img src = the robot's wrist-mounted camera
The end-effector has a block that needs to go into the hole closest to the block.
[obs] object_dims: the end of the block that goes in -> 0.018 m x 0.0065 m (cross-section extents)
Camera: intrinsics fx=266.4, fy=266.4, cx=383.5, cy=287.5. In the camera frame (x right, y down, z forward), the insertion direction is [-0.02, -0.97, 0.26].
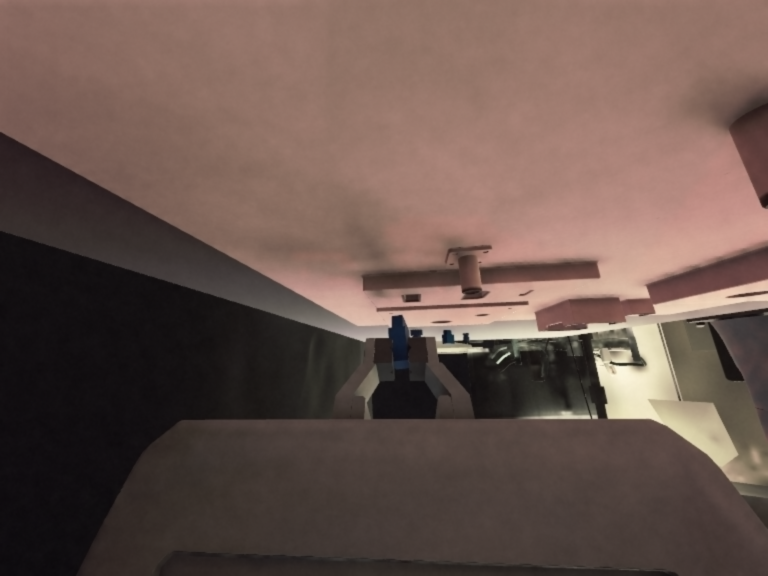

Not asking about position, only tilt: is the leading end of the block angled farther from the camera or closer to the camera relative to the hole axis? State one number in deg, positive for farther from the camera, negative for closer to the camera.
+26
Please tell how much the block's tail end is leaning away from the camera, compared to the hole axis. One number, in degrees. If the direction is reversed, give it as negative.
-26
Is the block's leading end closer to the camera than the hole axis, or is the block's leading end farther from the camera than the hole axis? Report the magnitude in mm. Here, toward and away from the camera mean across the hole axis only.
Unclear from this view: somewhere between 7.0 mm closer and 5.0 mm farther. I'd look again from closer, or from another side.
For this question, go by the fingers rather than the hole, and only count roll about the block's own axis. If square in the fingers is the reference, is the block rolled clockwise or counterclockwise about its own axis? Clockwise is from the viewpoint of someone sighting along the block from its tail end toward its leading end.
counterclockwise
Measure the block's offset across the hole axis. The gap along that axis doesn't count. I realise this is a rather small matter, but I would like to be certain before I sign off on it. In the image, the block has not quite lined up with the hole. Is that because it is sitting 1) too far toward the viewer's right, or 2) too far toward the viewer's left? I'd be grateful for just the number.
2
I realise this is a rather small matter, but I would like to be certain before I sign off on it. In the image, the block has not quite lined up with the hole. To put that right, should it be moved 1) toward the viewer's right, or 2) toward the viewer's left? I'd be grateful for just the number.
1
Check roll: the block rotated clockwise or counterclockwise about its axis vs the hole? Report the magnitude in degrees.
10° counterclockwise
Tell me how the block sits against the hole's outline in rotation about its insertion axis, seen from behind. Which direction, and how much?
Counterclockwise, 10 degrees
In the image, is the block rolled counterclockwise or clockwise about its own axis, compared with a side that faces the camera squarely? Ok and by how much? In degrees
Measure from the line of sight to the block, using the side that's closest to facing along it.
13° counterclockwise
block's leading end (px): (400, 323)
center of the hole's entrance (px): (411, 298)
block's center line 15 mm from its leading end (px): (401, 346)
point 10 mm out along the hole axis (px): (412, 315)
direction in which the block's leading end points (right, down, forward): [0.02, -0.75, 0.66]
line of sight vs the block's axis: 57°
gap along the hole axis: 14.8 mm
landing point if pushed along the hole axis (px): (399, 299)
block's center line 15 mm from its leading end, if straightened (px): (401, 349)
